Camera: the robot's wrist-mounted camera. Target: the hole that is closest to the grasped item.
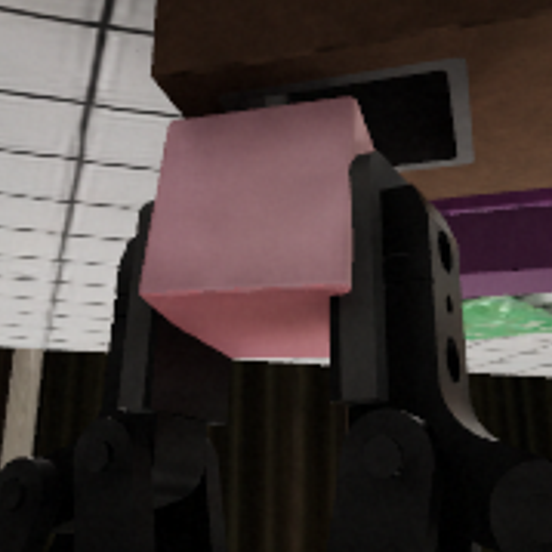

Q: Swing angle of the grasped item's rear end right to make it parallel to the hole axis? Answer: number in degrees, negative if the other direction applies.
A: 4
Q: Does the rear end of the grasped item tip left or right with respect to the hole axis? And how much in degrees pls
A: Left, 4°
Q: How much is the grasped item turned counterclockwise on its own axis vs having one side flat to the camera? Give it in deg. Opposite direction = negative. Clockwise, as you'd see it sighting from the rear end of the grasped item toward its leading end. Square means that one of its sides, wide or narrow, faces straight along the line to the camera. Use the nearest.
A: 20
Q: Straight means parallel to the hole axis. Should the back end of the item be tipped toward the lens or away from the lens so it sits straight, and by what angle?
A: Away from the lens, 7°
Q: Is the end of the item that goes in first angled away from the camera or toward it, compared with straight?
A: away
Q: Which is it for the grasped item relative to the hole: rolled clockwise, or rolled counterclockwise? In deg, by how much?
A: Counterclockwise, 3°
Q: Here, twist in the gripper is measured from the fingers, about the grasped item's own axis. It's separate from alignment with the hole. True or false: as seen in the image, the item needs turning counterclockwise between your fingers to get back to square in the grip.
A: True
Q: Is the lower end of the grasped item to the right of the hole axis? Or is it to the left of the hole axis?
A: Left
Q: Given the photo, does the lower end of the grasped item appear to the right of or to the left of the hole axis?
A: Left
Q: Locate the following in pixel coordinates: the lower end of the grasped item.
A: (285, 158)
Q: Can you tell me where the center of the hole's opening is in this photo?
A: (355, 132)
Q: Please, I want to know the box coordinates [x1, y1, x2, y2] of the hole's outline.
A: [237, 69, 457, 178]
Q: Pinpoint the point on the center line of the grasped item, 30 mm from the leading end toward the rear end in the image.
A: (271, 313)
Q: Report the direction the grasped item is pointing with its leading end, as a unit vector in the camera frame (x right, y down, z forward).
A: [0.11, -0.89, 0.45]
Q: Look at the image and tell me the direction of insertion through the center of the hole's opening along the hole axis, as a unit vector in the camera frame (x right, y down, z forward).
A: [0.02, -0.94, 0.35]
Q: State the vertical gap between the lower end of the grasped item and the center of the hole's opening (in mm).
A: 4.3 mm
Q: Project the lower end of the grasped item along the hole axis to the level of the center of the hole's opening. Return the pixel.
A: (285, 137)
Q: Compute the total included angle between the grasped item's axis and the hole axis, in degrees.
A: 8°
